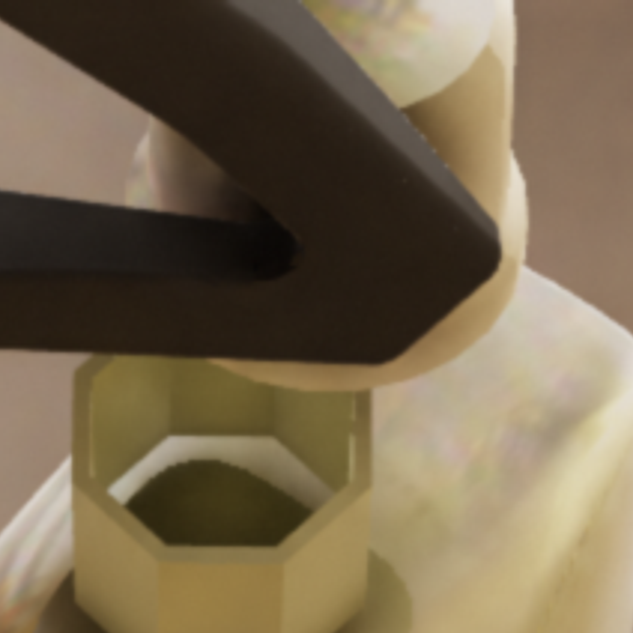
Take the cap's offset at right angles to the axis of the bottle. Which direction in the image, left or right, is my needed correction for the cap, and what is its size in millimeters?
Left, 7.3 mm

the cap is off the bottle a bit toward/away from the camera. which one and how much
away, 8.0 mm

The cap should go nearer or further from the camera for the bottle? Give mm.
Nearer, 8.0 mm.

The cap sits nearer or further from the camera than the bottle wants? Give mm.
Further, 8.0 mm.

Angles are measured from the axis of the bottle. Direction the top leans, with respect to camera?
Away from the camera.
